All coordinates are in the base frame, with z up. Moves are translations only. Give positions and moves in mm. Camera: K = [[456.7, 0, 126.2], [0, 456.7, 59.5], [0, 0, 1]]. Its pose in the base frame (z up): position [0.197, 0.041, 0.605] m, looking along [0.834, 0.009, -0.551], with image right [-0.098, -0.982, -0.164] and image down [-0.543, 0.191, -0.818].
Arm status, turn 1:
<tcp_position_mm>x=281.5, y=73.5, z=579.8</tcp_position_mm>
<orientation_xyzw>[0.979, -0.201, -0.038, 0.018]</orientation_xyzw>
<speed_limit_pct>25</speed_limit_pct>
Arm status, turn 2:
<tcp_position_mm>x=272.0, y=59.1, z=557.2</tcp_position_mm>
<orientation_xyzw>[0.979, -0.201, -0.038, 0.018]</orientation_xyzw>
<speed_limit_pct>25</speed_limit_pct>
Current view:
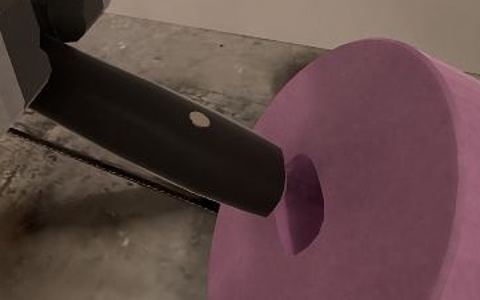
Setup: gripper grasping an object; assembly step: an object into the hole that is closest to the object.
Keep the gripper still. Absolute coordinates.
x=272.0, y=59.1, z=557.2

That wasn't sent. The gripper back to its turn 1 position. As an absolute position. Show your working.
Now at x=272.0, y=59.1, z=557.2
Move by x=9.5, y=14.4, z=22.6
x: 272.0 + 9.5 = 281.5
y: 59.1 + 14.4 = 73.5
z: 557.2 + 22.6 = 579.8
So: x=281.5, y=73.5, z=579.8

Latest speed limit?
25%
